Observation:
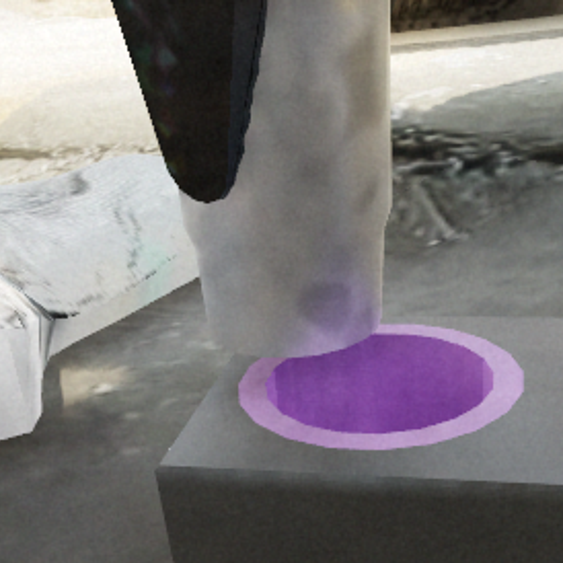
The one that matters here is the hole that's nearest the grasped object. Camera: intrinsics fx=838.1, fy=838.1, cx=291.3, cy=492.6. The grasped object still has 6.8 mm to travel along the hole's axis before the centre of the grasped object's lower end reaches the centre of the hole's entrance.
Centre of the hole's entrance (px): (378, 378)
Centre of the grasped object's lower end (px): (295, 321)
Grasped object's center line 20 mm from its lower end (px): (283, 172)
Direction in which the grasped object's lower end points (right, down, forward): [0.07, 0.83, 0.56]
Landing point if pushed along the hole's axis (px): (298, 366)
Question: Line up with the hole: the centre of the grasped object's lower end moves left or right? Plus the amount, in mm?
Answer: Right, 11.0 mm
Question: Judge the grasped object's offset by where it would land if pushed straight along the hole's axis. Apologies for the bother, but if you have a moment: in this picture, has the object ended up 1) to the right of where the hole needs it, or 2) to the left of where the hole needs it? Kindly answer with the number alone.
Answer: 2
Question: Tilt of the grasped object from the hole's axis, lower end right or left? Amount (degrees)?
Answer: Left, 1°
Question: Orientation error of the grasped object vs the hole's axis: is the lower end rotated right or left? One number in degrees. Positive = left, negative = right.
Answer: 1
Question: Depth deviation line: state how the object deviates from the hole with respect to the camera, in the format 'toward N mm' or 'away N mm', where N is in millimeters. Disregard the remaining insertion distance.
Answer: away 5.8 mm
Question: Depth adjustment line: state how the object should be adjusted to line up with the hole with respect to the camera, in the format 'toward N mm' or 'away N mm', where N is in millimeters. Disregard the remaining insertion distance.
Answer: toward 5.8 mm
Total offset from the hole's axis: 12.4 mm
